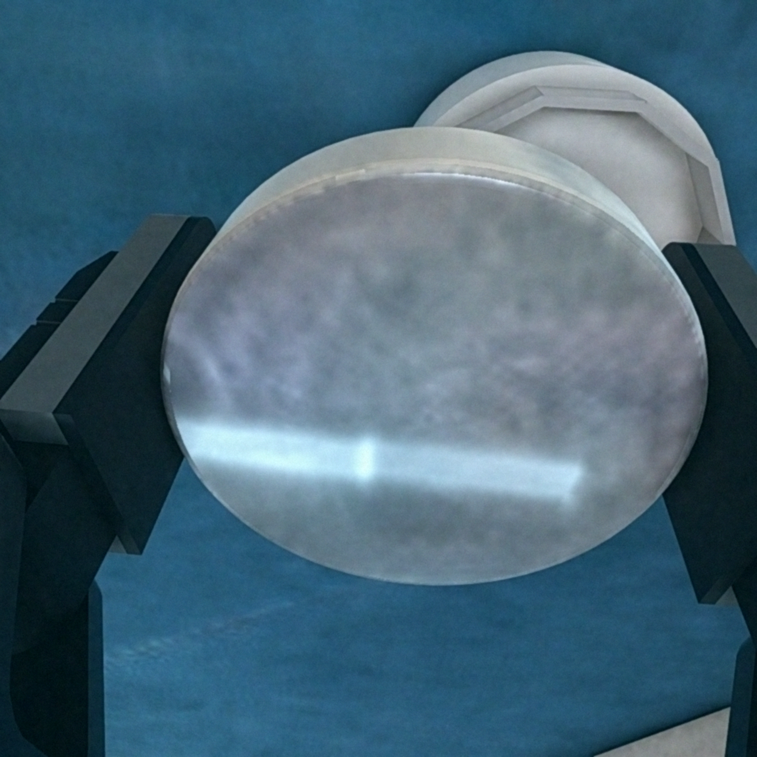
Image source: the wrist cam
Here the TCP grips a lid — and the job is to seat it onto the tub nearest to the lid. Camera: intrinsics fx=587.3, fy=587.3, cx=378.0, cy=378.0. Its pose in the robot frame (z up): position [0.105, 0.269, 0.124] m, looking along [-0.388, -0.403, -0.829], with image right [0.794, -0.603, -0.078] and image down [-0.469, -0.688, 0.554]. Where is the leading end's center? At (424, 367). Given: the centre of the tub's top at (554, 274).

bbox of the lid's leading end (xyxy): [194, 122, 672, 517]
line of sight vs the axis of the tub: 26.2°
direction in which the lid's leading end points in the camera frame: [0.08, -0.61, 0.79]
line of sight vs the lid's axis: 36.2°
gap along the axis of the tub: 25 mm
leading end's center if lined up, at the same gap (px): (588, 357)
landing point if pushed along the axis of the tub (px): (426, 285)

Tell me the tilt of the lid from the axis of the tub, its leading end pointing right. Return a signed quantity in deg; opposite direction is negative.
1.3

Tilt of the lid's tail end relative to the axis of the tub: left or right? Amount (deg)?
left, 1.3°

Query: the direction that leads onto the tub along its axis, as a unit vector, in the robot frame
[0.00, 0.00, -1.00]

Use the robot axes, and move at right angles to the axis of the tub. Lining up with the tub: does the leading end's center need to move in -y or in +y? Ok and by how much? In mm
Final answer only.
-y, 10 mm

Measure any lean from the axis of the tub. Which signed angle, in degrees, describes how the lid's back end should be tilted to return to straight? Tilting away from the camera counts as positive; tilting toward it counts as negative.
-3.5°

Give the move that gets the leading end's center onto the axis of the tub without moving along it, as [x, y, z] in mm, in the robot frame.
[17.3, -10.1, 0.0]

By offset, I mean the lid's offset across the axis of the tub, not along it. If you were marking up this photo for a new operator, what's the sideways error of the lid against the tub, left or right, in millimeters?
Left, 20 mm

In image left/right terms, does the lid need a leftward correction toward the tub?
No
